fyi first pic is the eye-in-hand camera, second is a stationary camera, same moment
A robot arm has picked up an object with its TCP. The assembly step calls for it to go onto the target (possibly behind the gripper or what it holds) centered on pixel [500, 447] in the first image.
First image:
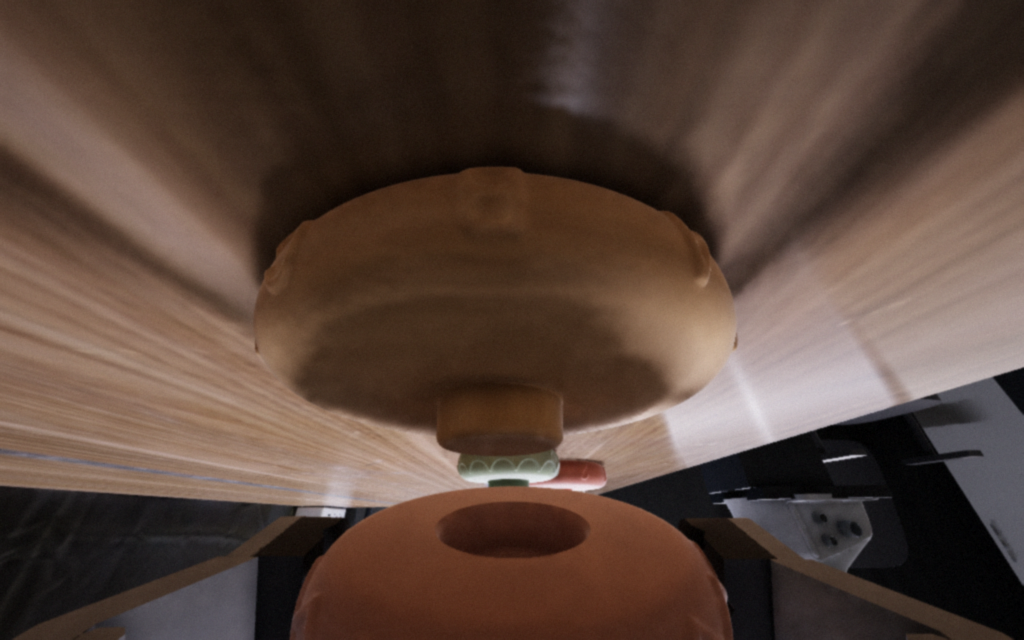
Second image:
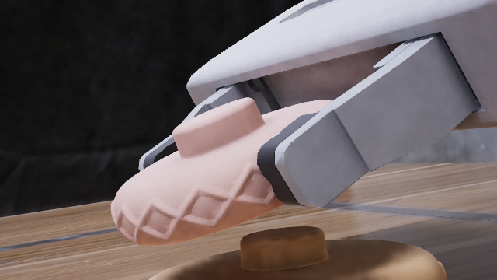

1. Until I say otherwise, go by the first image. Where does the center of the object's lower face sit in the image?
(512, 523)

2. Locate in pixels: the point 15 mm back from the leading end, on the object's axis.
(512, 607)

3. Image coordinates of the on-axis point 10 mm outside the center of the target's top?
(499, 503)

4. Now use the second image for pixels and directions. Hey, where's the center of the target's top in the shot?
(281, 232)

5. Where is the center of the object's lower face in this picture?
(246, 194)

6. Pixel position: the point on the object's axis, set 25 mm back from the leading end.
(213, 117)

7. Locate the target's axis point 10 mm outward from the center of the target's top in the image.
(277, 200)

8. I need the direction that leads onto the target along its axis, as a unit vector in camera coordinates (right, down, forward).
[0.12, 0.99, 0.02]

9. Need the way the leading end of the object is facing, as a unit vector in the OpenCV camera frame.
[0.38, 0.91, 0.14]

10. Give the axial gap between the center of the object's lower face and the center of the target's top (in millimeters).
13.4 mm

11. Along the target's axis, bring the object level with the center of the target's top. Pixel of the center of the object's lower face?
(251, 239)

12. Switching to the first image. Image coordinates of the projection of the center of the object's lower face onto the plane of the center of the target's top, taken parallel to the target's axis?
(511, 456)

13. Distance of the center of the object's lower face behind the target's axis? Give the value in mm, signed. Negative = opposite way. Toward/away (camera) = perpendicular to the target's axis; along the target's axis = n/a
11.4

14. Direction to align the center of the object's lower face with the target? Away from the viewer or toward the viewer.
Toward

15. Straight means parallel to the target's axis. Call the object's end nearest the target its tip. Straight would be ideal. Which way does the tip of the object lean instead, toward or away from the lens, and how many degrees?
Toward the lens, 17°

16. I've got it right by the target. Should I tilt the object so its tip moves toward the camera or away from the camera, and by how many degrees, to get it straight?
Tip away from the camera, 17°

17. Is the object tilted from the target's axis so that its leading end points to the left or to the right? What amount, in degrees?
0 degrees

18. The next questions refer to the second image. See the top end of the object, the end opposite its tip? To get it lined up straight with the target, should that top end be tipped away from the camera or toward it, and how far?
Away from the camera, 7 degrees.

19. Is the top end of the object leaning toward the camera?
Yes
